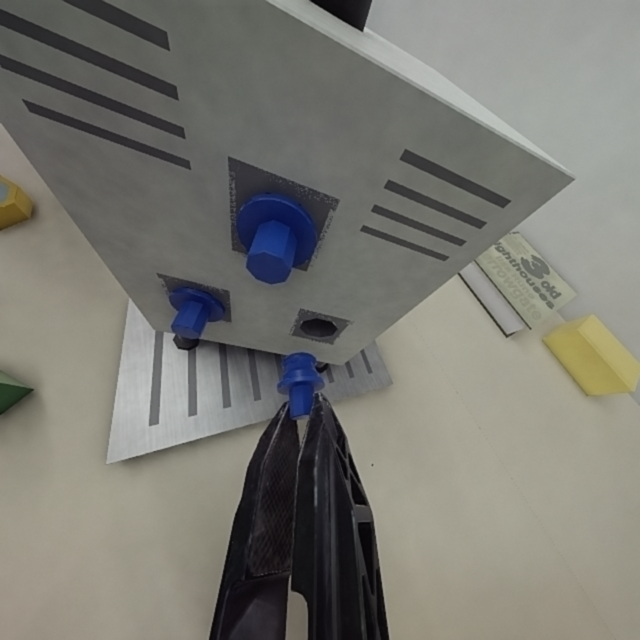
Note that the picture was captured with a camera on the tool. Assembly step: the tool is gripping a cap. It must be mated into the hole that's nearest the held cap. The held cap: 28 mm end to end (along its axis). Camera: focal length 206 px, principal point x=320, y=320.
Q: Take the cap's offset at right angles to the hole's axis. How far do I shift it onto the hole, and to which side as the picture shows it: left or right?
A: 8.3 mm to the right
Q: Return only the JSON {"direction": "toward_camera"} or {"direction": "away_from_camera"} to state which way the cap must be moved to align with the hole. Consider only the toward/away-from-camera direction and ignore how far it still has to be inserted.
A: {"direction": "toward_camera"}
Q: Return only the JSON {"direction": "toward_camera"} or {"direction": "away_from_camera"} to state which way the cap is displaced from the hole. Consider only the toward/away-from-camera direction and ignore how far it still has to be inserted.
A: {"direction": "away_from_camera"}
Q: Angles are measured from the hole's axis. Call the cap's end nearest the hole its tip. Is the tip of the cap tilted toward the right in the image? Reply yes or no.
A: no
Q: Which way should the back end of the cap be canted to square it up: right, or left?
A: It should be canted left.
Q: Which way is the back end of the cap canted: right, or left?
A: It's canted right.
